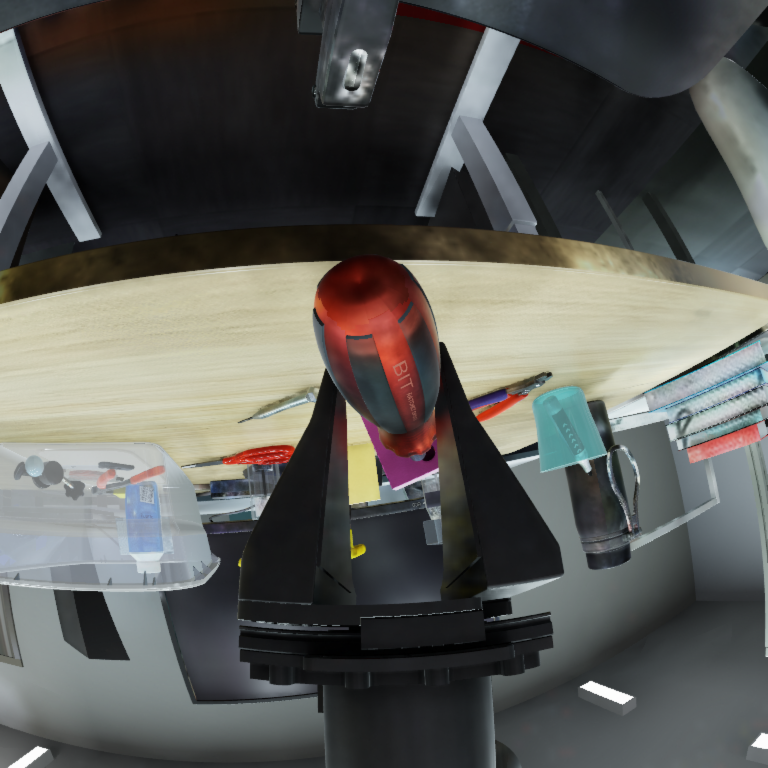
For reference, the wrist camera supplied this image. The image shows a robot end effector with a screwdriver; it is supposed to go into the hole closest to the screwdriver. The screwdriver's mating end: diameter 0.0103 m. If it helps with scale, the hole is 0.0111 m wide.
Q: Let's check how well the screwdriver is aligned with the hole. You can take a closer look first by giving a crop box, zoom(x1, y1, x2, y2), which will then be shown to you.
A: zoom(360, 410, 460, 510)
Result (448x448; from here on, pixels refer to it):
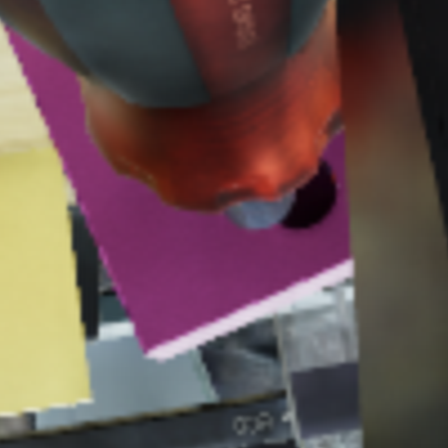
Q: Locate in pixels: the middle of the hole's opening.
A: (297, 189)
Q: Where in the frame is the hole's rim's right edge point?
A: (337, 188)
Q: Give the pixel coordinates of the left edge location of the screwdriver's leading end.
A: (216, 193)
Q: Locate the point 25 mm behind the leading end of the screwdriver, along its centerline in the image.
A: (240, 144)
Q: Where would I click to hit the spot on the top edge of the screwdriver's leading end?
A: (255, 153)
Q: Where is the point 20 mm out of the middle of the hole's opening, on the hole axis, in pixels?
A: (290, 169)
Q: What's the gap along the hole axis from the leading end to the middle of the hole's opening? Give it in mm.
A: Unclear when looking along the axis: about 0 to 25 mm. A look from the side would settle it.
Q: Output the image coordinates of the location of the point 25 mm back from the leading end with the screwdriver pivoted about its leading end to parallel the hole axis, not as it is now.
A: (241, 164)
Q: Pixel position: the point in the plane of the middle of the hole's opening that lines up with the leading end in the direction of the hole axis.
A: (263, 205)
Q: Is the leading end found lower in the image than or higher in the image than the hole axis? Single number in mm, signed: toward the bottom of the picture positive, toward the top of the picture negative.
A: 2.1
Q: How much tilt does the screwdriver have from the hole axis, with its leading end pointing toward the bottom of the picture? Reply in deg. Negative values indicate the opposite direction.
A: 5
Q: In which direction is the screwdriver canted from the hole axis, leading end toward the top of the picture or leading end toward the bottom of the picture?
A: Down
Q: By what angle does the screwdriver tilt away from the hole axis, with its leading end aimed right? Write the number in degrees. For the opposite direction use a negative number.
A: 0
